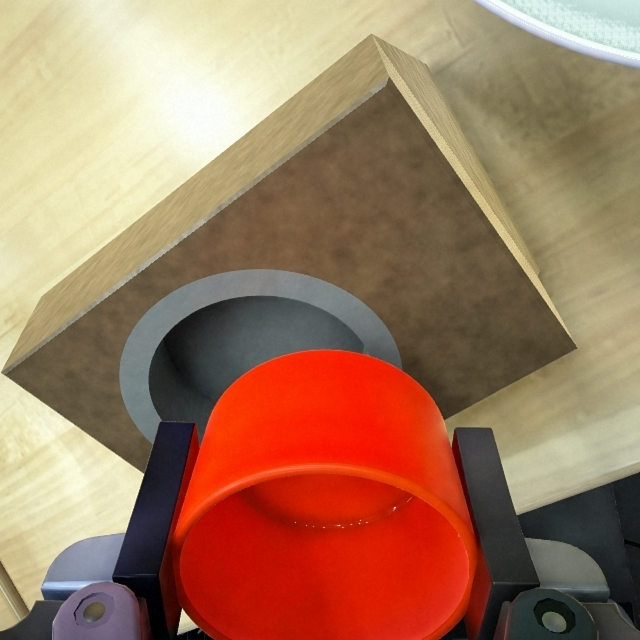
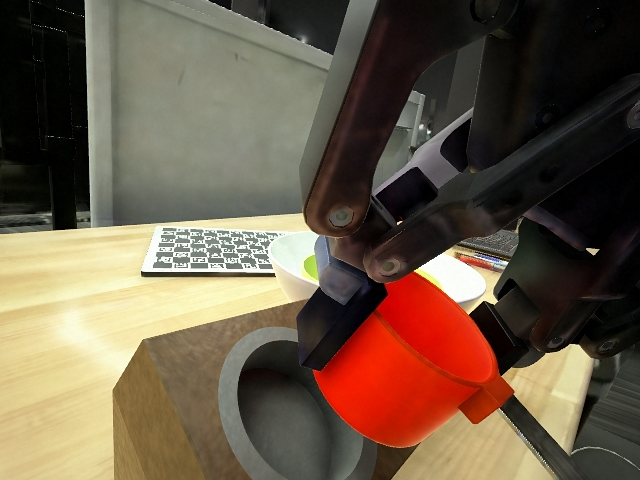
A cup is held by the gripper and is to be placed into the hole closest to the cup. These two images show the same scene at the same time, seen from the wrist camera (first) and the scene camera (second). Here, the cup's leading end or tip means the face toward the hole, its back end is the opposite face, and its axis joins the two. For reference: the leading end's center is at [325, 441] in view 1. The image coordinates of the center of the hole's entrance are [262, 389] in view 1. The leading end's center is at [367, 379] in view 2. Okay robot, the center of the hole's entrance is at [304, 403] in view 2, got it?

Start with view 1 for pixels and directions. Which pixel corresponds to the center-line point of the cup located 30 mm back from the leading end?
[323, 556]
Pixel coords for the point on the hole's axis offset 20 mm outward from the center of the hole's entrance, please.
[259, 451]
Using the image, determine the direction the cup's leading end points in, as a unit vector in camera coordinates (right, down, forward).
[0.02, -0.52, 0.85]
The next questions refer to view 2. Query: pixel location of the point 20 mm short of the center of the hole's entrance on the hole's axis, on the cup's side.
[336, 374]
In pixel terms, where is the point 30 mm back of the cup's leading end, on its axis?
[418, 324]
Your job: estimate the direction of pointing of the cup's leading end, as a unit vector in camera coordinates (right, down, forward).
[-0.50, 0.76, 0.41]
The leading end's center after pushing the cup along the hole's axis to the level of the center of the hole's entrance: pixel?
[335, 406]
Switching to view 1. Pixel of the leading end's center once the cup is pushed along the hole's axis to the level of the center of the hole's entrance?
[322, 380]
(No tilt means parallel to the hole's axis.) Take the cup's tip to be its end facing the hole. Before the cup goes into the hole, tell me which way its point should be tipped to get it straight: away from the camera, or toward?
Toward
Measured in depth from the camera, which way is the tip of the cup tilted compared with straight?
Away from the camera
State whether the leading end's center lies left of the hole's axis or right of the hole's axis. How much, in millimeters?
Right, 14 mm
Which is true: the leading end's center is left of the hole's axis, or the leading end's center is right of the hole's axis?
Right
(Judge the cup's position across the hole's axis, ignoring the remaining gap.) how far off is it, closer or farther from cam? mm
closer, 3 mm
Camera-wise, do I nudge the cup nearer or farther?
farther
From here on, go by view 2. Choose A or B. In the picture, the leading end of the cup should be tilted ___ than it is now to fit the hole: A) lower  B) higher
B
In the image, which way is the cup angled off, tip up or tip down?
Tip down
